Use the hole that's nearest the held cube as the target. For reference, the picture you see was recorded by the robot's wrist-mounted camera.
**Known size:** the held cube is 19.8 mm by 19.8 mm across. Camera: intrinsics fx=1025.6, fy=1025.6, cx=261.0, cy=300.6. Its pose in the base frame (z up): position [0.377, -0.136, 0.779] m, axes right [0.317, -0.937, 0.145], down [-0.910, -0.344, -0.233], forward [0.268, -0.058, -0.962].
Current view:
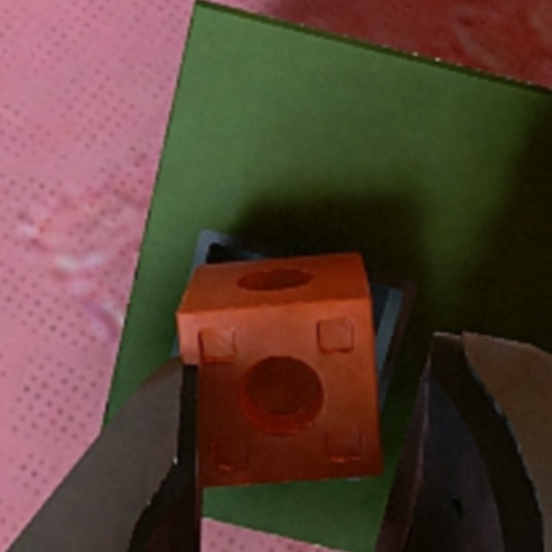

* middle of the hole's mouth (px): [283, 359]
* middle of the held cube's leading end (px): [284, 336]
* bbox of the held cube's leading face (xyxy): [194, 251, 371, 418]
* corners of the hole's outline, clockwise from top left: [209, 242], [405, 290], [352, 469], [166, 424]
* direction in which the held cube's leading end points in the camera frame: [0.04, -0.27, 0.96]
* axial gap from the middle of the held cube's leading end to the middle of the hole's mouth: 0.7 mm
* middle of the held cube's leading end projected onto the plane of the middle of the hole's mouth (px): [284, 335]
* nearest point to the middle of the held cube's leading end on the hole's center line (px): [282, 360]
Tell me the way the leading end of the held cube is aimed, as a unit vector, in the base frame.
[0.52, 0.00, -0.85]
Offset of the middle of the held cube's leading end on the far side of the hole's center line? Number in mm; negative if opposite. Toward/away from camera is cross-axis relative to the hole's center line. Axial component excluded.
-3.1
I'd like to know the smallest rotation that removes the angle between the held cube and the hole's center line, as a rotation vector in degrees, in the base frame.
[0, 0, 0]
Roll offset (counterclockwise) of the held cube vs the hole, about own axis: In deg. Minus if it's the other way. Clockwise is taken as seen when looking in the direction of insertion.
19
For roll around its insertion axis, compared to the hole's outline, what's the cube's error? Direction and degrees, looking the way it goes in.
Counterclockwise 19°
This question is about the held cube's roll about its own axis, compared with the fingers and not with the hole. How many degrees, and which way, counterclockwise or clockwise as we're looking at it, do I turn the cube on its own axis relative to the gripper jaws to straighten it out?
8 degrees clockwise
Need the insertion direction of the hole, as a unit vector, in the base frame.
[0.51, 0.00, -0.86]
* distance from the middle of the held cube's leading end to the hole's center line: 3.1 mm
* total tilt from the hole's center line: 1°
